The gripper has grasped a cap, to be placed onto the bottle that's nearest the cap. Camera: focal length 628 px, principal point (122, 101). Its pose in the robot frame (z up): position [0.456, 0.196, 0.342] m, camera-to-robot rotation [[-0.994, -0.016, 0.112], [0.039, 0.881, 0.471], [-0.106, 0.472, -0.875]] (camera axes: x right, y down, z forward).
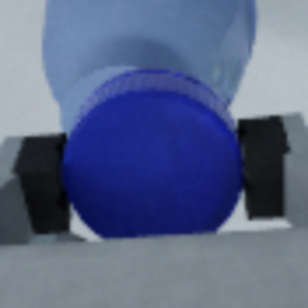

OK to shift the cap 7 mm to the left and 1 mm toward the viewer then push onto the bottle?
No. Tilt the cap's rear end 11° away from the viewer, pivoting on its leading end. Then make that move, and push it straight on.
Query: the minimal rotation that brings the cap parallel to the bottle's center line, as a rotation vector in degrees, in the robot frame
[-10, 2, 0]
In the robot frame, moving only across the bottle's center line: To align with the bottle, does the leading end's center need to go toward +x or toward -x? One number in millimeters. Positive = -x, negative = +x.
-7
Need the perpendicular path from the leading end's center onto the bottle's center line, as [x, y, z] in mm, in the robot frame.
[6.6, -2.3, 0.0]
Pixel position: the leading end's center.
(153, 146)
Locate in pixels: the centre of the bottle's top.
(128, 128)
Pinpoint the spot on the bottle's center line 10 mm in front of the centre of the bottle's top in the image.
(124, 150)
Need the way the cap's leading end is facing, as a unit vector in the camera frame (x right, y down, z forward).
[0.08, -0.30, 0.95]
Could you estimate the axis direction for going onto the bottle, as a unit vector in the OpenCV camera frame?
[0.11, -0.47, 0.88]
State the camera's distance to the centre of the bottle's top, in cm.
15.6 cm
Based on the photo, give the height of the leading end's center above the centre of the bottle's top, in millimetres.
4 mm
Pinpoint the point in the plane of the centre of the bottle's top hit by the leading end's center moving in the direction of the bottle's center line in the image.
(155, 137)
